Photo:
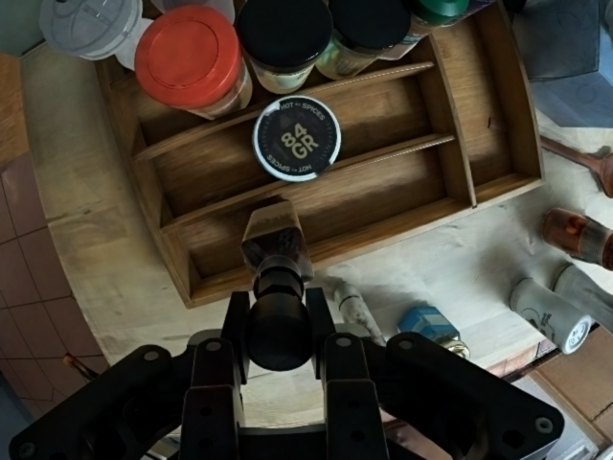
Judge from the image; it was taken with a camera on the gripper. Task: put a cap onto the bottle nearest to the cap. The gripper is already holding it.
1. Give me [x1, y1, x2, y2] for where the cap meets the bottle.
[220, 260, 320, 360]
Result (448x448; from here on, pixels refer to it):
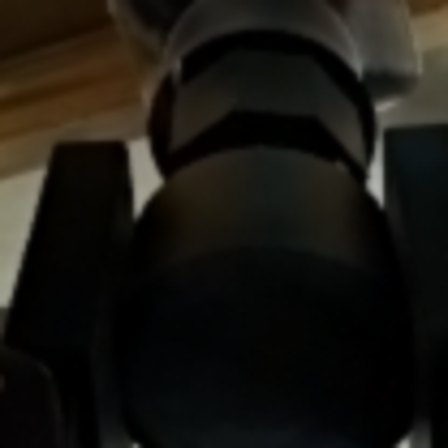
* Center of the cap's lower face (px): (263, 263)
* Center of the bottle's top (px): (264, 200)
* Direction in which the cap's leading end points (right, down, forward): [-0.09, -0.27, 0.96]
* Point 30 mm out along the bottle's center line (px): (270, 373)
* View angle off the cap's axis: 32.1°
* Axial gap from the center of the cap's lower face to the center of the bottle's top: 9.7 mm
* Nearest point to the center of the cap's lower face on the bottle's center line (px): (265, 249)
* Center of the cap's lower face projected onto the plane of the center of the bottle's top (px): (262, 214)

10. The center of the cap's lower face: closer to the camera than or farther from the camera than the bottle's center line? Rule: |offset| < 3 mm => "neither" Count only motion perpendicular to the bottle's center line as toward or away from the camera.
neither

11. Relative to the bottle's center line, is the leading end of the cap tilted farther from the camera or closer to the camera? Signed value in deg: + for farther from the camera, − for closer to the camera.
-0.3

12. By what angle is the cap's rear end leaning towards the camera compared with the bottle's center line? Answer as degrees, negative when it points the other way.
-0.3

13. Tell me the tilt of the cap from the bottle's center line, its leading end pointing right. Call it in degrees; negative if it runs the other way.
0.2
